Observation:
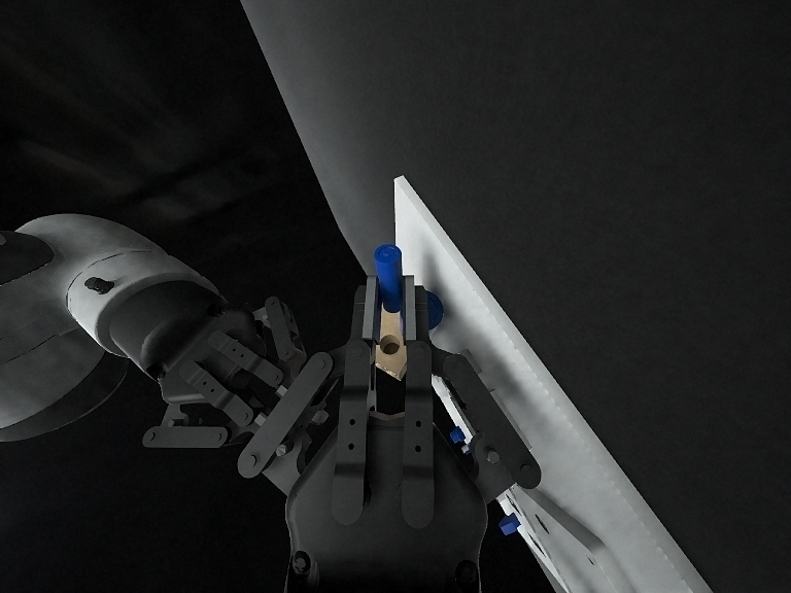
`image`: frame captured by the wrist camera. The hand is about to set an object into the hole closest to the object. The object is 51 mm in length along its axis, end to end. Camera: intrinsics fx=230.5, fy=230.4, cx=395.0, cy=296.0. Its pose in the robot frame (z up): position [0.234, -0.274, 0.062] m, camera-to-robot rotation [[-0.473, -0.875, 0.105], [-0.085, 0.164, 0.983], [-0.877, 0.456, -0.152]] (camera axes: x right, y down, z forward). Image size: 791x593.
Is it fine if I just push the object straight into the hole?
No. Tilt the object's back end 3 degrees left and 8 degrees closer to the camera, pivoting on its leading end. Shift the object 11.4 mm left and 5.3 mm closer to the camera. Then push it straight in.

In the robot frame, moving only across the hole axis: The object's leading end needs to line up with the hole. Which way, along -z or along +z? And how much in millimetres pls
+z, 12.3 mm

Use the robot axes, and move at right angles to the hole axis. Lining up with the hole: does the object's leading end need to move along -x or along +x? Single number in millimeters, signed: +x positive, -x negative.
-2.5

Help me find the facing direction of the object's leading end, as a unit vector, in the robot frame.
[-0.43, 0.90, 0.09]

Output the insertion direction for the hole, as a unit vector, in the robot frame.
[-0.32, 0.95, 0.00]
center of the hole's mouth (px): (389, 344)
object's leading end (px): (393, 305)
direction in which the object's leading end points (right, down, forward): [0.05, 0.56, 0.83]
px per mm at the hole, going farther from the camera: 1.0
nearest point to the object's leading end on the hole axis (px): (379, 316)
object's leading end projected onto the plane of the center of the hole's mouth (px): (399, 336)
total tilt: 8 degrees
